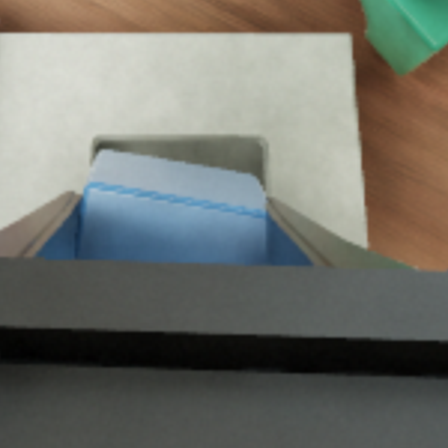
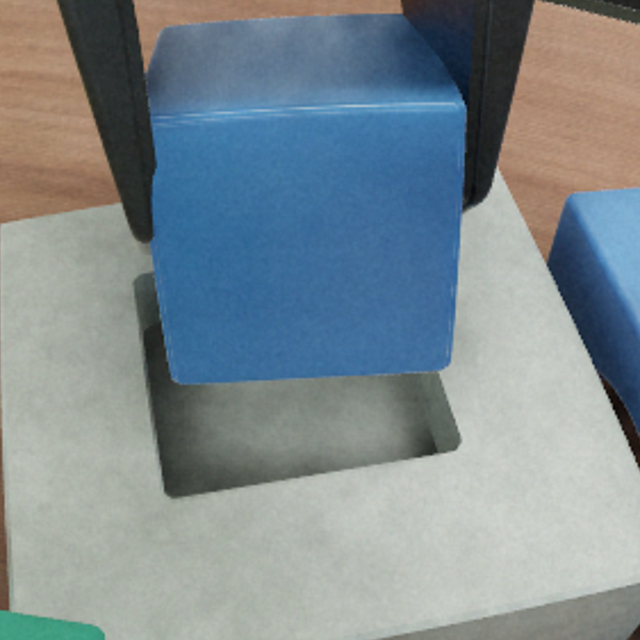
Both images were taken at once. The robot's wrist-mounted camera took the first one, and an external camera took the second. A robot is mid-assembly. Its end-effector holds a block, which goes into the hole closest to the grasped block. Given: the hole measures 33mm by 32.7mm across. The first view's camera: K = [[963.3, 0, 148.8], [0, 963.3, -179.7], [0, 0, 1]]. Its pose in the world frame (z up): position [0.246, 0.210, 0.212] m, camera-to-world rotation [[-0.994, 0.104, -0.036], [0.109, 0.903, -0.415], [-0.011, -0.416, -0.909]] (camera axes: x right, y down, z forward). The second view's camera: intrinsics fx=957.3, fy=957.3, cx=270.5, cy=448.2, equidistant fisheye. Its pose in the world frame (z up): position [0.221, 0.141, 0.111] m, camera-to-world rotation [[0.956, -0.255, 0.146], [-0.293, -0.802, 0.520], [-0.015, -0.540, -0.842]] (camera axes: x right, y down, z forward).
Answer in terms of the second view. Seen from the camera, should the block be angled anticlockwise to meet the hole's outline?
Yes
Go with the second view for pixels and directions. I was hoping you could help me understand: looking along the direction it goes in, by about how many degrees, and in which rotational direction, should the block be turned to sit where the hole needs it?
9° counterclockwise
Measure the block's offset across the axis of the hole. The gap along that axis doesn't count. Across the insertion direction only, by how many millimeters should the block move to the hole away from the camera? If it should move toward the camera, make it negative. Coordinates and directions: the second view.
-3.0 mm
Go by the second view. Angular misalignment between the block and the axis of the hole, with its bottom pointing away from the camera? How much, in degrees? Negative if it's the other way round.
-15
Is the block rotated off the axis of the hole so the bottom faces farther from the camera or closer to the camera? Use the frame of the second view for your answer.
closer
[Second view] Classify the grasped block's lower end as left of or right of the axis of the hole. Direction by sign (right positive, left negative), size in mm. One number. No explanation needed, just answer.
2.1
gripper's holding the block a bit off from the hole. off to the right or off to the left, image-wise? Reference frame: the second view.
to the right
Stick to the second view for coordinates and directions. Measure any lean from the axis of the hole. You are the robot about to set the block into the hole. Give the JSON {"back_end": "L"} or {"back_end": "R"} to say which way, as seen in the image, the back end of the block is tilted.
{"back_end": "L"}
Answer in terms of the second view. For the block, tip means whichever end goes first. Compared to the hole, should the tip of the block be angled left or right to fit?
Left.
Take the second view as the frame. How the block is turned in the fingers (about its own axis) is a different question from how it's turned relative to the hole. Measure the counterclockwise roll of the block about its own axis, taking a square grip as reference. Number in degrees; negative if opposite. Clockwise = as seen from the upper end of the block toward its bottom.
-8
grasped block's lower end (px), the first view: (165, 245)
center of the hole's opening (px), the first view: (180, 230)
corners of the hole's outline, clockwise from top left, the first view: (91, 134), (268, 135), (277, 333), (85, 332)
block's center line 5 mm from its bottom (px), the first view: (165, 253)
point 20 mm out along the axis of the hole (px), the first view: (182, 226)
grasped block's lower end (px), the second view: (305, 304)
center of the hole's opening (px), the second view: (287, 355)
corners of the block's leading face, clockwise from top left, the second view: (185, 248), (415, 236), (453, 375), (170, 390)
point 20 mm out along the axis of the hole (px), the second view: (286, 230)
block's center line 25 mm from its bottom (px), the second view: (296, 95)
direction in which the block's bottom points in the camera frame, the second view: [0.06, 0.74, 0.67]
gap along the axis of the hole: 5.5 mm
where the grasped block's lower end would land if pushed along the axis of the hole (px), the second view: (305, 335)
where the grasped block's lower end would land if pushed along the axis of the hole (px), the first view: (165, 245)
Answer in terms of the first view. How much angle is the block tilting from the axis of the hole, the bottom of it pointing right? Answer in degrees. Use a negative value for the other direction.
0
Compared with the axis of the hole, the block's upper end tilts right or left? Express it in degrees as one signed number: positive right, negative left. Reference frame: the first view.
0
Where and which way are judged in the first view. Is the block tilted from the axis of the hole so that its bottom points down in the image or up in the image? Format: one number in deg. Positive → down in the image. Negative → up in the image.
-15
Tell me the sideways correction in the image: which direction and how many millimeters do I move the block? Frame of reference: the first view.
Right, 2.7 mm
